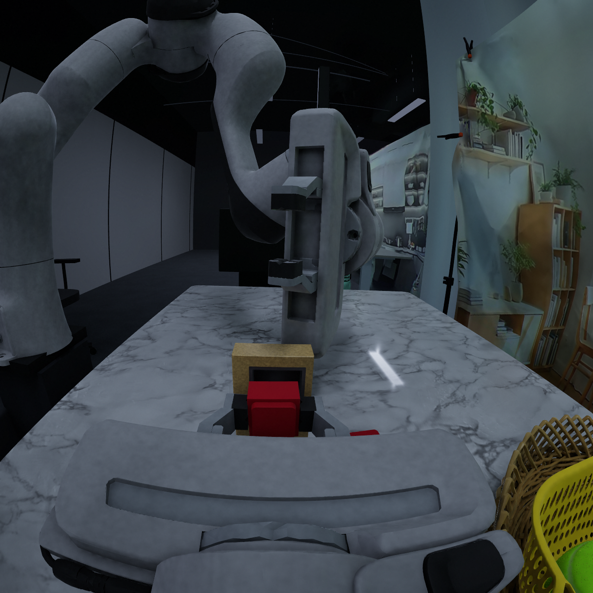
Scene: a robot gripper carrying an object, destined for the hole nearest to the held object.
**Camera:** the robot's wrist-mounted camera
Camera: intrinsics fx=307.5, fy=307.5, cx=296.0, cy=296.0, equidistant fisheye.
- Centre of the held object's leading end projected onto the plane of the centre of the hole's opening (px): (273, 390)
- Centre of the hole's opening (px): (277, 391)

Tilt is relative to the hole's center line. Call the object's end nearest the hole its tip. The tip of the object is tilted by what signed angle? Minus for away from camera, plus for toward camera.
+4.0°

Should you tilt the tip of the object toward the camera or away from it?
away
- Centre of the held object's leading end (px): (273, 400)
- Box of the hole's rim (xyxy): [252, 369, 302, 410]

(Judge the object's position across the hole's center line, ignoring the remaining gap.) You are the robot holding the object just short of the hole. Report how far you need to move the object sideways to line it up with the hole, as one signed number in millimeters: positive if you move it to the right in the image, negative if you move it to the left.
+2.4 mm

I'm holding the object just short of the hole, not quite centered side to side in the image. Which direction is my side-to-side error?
Leftward.
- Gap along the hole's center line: 12.4 mm

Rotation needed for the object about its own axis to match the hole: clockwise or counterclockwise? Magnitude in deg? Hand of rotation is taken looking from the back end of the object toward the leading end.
Clockwise, 1.0°

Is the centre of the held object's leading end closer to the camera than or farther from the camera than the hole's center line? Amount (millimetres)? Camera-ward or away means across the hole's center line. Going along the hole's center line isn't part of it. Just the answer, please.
Closer, 0.3 mm

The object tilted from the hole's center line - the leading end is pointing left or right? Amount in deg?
Right, 0.1°
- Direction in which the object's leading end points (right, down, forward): [-0.07, -0.31, 0.95]

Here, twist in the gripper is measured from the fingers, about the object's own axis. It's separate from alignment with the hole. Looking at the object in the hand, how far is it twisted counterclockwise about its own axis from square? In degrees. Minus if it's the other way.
+1.8
